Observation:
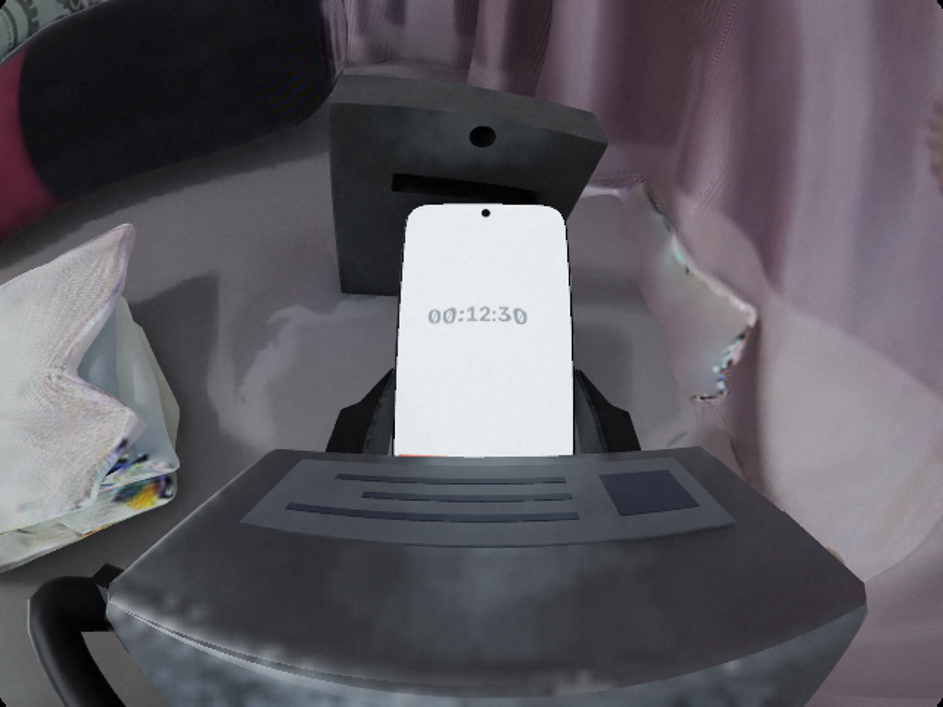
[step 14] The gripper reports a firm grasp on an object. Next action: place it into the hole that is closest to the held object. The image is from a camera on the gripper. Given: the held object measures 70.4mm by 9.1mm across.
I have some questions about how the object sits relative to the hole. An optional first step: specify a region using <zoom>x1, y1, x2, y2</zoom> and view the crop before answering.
<zoom>200, 50, 720, 570</zoom>
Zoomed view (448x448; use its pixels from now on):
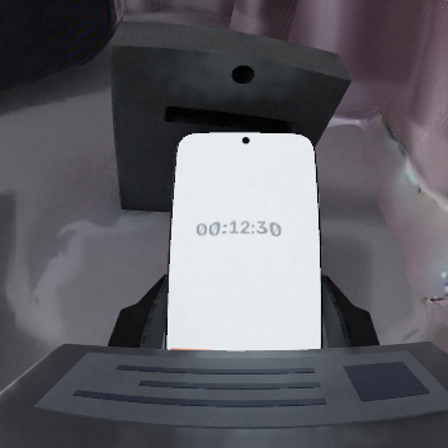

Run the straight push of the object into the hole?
Not yet. Tilt the object's back end 4.2 degrees right and 15.6 degrees toward the camera, pivoting on its leading end. Twist it 13.7 degrees clockwise, as seen from its back end. Move the object 7.6 mm left and 3.4 mm away from the camera. Then push it straight in.
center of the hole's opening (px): (230, 120)
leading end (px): (245, 135)
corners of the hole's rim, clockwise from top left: (165, 106), (295, 122), (289, 136), (163, 121)
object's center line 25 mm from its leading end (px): (245, 178)
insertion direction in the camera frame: [-0.04, -0.90, 0.44]
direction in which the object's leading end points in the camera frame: [0.02, -0.98, 0.18]
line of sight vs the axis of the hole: 40.9 degrees
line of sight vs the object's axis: 59.0 degrees
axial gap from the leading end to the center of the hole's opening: 16.4 mm
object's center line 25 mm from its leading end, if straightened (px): (249, 171)
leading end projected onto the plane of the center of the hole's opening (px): (243, 115)
